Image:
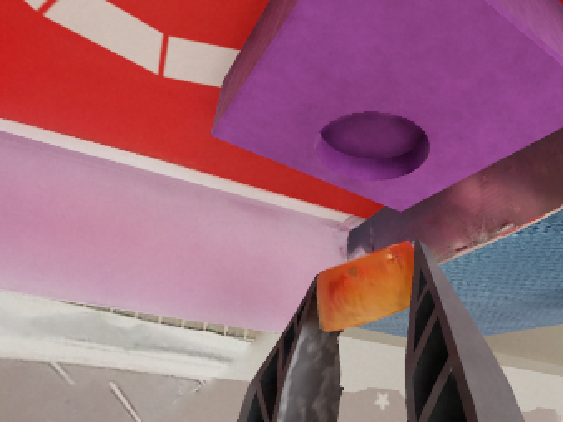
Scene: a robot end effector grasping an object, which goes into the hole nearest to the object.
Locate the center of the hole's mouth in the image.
(371, 150)
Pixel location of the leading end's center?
(363, 256)
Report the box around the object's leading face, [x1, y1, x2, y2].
[316, 239, 410, 273]
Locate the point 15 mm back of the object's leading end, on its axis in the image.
(379, 302)
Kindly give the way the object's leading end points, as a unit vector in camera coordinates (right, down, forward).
[-0.34, -0.94, 0.03]
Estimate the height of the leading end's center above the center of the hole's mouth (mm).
37.4 mm
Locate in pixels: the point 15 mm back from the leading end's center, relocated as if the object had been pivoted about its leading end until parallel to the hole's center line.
(360, 303)
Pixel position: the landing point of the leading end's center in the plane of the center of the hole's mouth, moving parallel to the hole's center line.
(367, 155)
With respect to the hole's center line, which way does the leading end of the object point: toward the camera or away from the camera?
Toward
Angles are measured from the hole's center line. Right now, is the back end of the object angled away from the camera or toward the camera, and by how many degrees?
Away from the camera, 23 degrees
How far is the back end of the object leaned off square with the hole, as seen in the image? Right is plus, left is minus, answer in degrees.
22°
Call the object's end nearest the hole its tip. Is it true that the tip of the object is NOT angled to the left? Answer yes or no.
no
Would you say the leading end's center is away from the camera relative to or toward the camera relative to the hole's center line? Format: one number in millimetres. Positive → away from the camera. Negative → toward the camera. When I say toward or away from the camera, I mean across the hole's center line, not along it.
3.1
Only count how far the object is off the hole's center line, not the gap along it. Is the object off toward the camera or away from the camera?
away from the camera
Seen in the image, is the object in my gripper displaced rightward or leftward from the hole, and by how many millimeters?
Leftward, 1.4 mm
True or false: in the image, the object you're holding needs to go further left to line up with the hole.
False
